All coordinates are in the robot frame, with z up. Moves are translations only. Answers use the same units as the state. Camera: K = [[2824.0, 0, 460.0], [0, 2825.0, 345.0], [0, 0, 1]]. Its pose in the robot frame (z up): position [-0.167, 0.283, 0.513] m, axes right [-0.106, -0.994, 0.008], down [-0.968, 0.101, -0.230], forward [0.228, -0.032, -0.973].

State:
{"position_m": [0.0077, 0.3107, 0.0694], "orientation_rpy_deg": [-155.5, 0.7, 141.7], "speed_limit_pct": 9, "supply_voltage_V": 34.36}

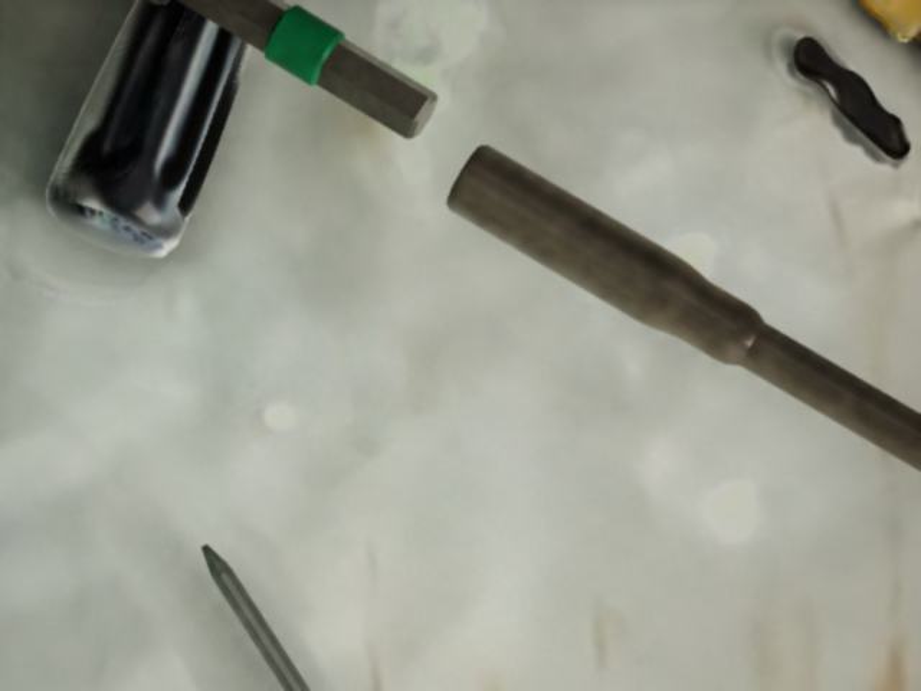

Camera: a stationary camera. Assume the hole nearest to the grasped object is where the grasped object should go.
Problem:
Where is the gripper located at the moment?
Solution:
[0.0077, 0.3107, 0.0694]
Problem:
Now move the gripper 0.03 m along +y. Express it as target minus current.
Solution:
[0.0000, 0.0300, 0.0000]
